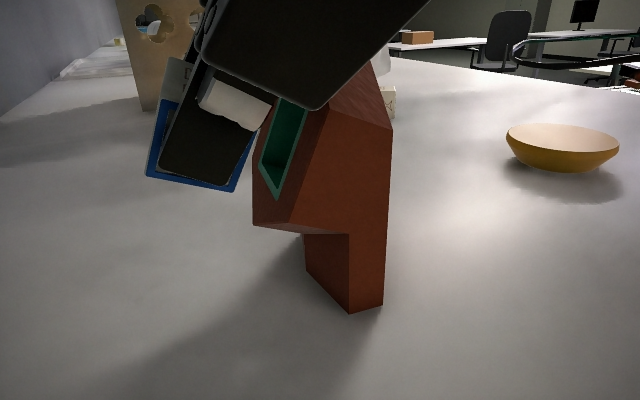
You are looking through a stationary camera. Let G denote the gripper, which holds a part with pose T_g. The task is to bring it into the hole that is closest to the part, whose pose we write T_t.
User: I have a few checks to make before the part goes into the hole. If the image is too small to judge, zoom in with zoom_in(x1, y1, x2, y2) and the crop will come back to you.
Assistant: zoom_in(120, 70, 340, 290)
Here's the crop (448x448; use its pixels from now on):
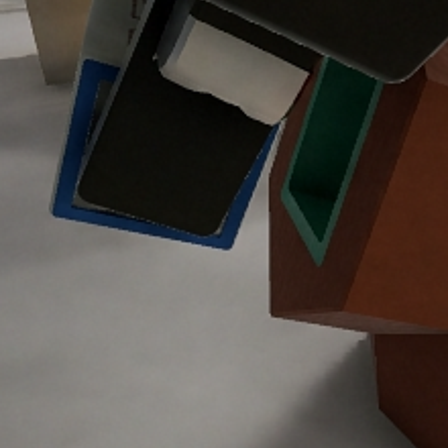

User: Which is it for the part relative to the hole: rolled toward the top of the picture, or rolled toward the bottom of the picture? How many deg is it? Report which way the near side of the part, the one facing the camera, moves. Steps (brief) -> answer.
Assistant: Across its leading end, its midline runs from [229, 202] to [280, 65]
Matched to the hole, that would run from [231, 214] to [277, 56]
So it's rolled about 18° toward the bottom of the picture
=> down, 18°

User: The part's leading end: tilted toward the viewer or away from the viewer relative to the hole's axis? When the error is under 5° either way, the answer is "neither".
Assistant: neither

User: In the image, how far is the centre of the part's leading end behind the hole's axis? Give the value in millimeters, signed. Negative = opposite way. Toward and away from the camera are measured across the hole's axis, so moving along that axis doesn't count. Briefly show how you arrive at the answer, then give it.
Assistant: Leading end at [253, 138], hole at [327, 139]
Gap along the axis ≈ 13.7 mm
Pushed straight in, it lands at [324, 157]
Its miss has a component of 1.7 px toward the viewer
Scale that way ≈ 1.63 px/mm
Offset = 1.7 / 1.63 = 1.0 mm
=> -1.0

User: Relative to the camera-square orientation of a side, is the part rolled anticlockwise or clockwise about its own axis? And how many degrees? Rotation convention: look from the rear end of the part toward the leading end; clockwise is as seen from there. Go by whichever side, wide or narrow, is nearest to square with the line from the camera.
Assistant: clockwise, 31°

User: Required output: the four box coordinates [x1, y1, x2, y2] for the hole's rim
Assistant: [287, 45, 378, 245]

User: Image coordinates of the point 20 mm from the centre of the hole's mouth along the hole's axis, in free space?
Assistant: [222, 109]

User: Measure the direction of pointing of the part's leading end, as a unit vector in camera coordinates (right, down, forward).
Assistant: [0.89, 0.18, 0.43]

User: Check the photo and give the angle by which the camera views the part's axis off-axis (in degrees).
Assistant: 78°

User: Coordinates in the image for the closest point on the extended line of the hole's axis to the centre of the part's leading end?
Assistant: [256, 119]

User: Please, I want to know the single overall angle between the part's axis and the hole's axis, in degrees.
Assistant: 1°
